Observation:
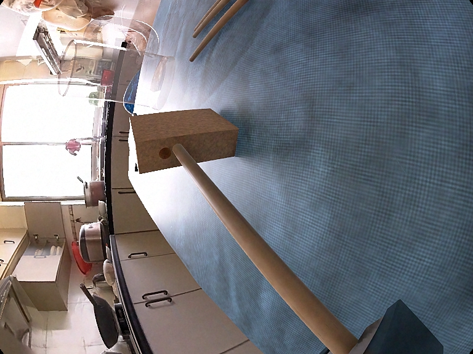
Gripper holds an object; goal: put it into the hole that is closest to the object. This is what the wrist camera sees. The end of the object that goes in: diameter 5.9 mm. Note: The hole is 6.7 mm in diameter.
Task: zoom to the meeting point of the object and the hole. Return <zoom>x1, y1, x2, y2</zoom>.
<zoom>120, 80, 220, 180</zoom>
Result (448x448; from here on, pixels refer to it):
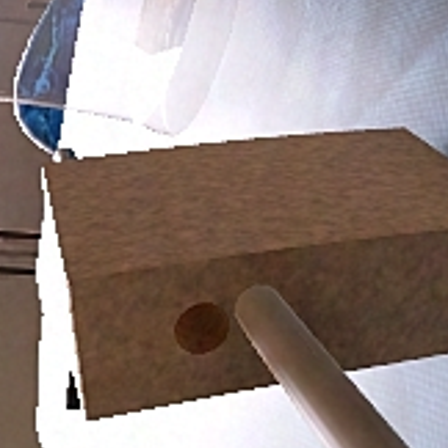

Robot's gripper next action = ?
Swing the object's rear end 2.4 degrees left and 2.0 degrees toward the camera, pivoting on its leading end. Shift the object 6.5 mm left and 3.3 mm away from the camera. Then guide it straight in.
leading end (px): [255, 304]
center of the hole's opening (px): [202, 328]
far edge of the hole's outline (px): [214, 349]
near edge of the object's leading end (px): [245, 286]
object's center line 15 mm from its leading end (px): [308, 374]
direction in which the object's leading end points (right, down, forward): [-0.55, -0.55, 0.63]
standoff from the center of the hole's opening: 6.6 mm
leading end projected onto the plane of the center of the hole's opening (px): [239, 278]
